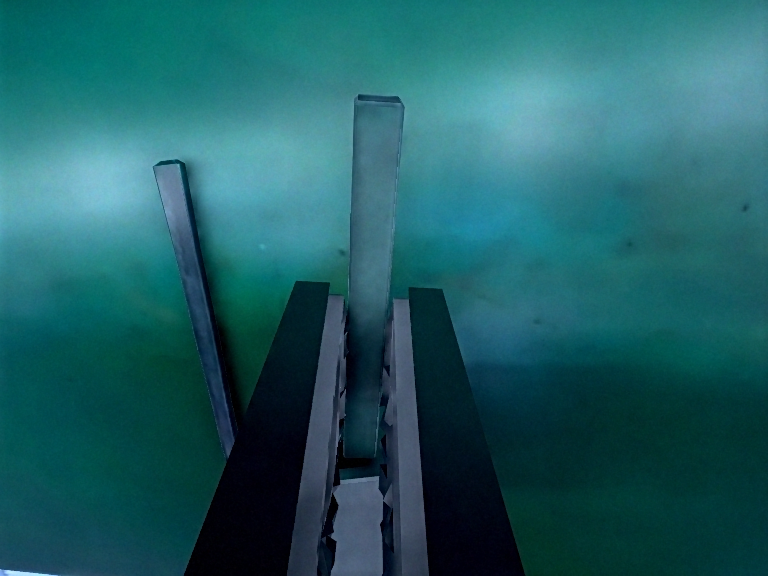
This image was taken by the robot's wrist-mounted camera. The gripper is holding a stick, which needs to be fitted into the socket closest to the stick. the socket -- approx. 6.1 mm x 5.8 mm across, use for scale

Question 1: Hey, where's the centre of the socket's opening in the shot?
(348, 453)
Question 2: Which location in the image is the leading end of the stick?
(359, 445)
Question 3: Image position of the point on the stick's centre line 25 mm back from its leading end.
(366, 314)
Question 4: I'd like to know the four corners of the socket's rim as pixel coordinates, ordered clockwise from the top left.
(332, 443), (367, 440), (366, 463), (329, 467)
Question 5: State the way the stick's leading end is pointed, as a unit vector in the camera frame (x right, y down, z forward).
[-0.06, 0.86, 0.50]
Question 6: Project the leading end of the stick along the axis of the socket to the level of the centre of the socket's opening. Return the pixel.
(360, 451)
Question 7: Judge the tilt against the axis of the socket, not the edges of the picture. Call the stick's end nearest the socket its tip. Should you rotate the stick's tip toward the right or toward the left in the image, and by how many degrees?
Toward the right, 8°
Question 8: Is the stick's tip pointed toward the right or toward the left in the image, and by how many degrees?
Toward the left, 8°
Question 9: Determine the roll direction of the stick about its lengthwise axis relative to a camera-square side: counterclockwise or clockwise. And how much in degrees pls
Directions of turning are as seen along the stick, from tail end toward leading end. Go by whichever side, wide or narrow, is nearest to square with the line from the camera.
2° counterclockwise
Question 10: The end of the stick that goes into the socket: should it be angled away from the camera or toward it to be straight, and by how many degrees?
Toward the camera, 16°
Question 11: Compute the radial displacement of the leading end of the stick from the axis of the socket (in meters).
0.002
